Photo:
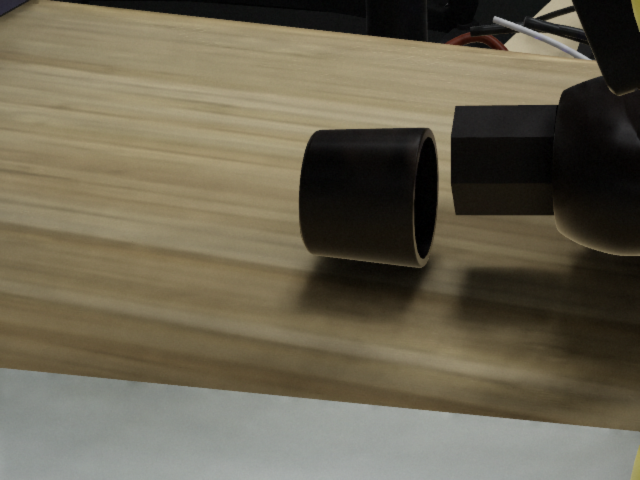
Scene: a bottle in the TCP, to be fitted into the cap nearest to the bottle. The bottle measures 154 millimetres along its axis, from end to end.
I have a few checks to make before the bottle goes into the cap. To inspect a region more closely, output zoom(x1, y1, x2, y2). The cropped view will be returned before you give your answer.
zoom(290, 0, 640, 350)
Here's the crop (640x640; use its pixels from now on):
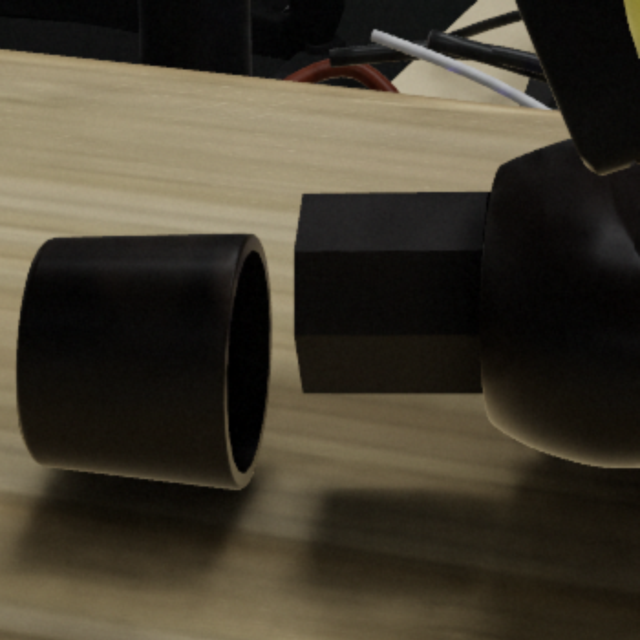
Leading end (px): [308, 293]
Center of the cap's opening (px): [248, 362]
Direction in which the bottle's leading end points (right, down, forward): [-0.98, 0.00, 0.21]
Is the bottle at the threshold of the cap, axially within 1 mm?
No
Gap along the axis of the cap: 0.7 cm
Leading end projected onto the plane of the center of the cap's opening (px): [252, 291]
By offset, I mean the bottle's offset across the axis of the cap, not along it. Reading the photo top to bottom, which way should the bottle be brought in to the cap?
Toward the bottom
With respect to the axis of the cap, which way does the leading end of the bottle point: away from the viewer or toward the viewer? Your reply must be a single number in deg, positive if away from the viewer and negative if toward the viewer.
-1
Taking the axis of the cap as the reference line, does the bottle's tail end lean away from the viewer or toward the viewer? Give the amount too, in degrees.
1° away
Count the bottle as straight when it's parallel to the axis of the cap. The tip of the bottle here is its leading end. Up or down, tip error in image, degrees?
Down 3°
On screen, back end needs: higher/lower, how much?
Lower, 3°
